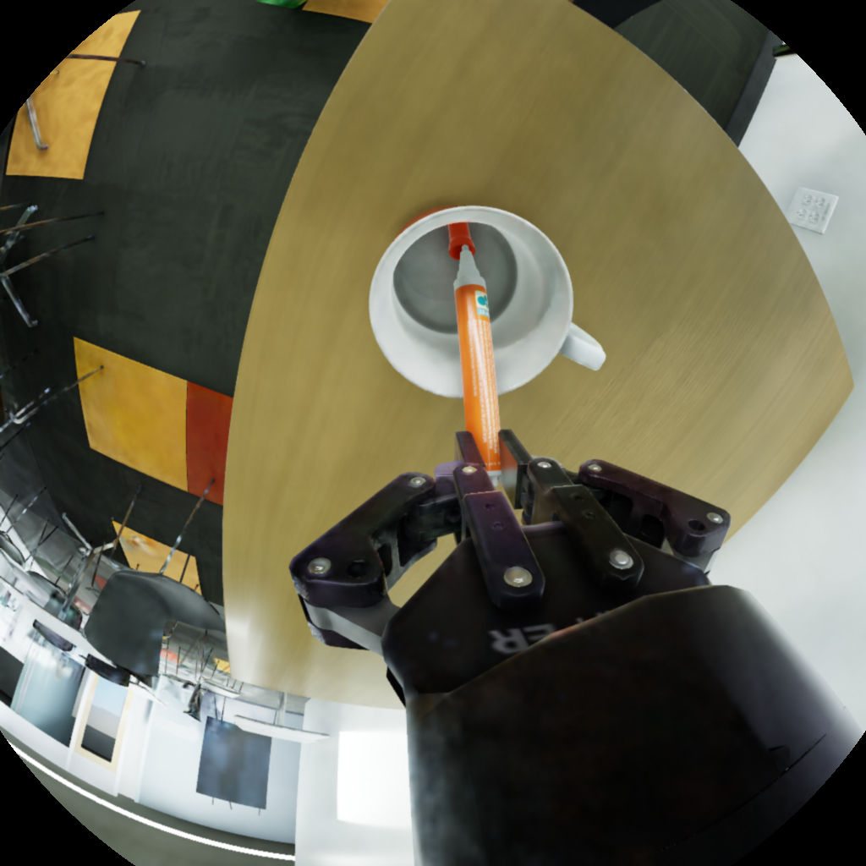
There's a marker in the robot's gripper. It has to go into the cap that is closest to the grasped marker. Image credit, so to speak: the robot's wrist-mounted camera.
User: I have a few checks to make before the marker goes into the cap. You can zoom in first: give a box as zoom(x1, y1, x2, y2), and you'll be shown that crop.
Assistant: zoom(410, 200, 510, 300)
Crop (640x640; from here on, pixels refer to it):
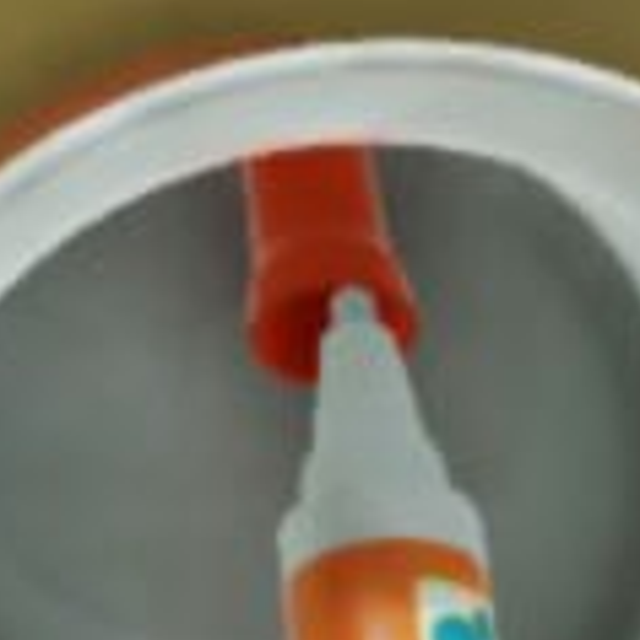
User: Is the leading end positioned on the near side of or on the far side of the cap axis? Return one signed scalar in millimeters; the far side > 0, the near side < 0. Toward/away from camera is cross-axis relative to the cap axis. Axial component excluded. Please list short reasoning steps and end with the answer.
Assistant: Leading end at [351, 294], cap at [334, 333]
Gap along the axis ≈ 3.2 mm
Pushed straight in, it lands at [347, 268]
Its miss has a component of 62.9 px to the near side
Scale that way ≈ 7.24 px/mm
Offset = 62.9 / 7.24 = 8.7 mm
Answer: -8.7
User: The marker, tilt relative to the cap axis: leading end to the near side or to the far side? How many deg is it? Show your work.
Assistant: If it were straight, the marker would be seen about 48° from end-on
It's seen about 54° from end-on
Its rear end leans 54 - 48 = 6° to the far side, so its leading end points to the near side
Answer: near side, 6 degrees
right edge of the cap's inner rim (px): [404, 325]
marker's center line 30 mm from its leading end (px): [385, 583]
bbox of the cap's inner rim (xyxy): [263, 287, 404, 378]
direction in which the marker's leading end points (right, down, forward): [-0.06, -0.99, 0.12]
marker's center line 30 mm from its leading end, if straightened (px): [392, 561]
